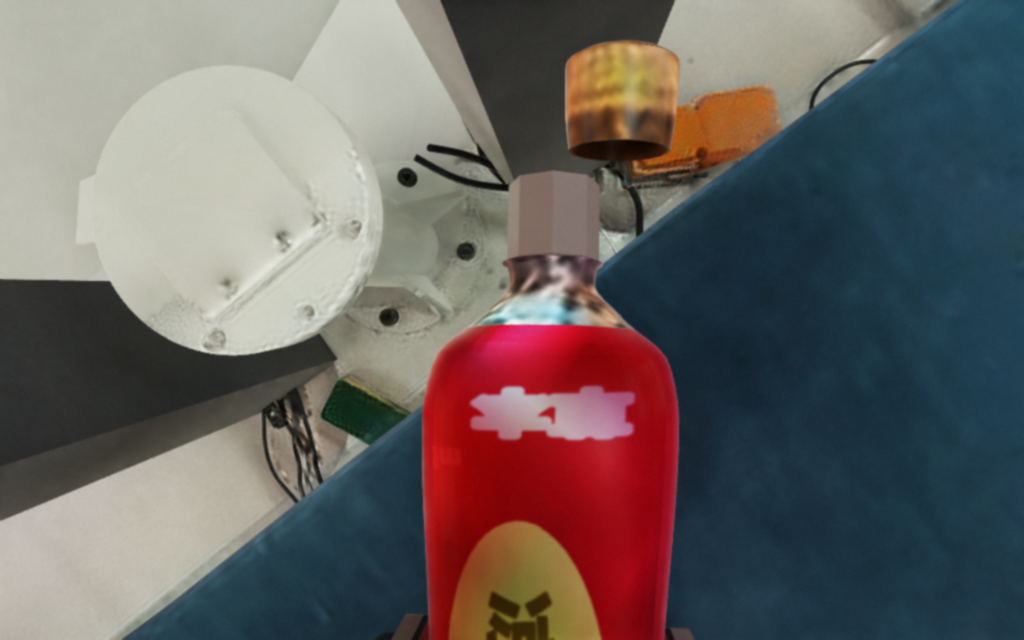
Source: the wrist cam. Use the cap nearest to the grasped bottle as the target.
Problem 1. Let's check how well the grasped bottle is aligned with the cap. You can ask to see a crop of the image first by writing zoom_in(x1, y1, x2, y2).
zoom_in(290, 130, 780, 620)
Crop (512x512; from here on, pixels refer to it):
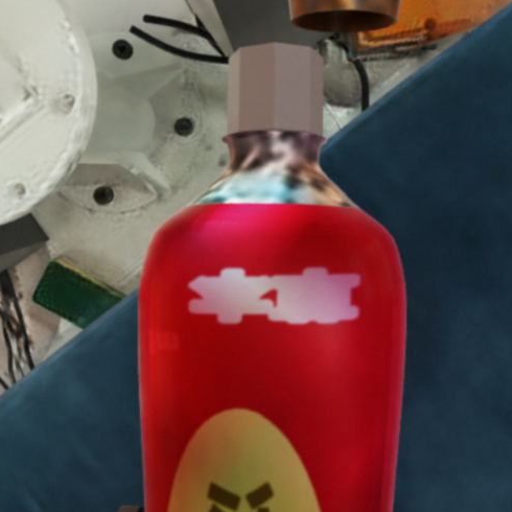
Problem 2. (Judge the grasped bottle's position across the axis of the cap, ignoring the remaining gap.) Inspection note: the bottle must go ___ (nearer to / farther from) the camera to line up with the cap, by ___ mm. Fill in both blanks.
Farther from, 2.4 mm
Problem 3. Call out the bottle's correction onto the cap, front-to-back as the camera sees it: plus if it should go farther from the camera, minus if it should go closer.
+2.4 mm
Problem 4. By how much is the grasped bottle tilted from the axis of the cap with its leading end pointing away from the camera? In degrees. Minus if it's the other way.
8
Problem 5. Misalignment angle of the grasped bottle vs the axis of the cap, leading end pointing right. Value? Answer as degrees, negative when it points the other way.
-1
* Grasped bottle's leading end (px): (275, 57)
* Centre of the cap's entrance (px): (343, 21)
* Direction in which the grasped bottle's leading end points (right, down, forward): [0.02, -0.99, 0.10]
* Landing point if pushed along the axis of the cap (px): (277, 19)
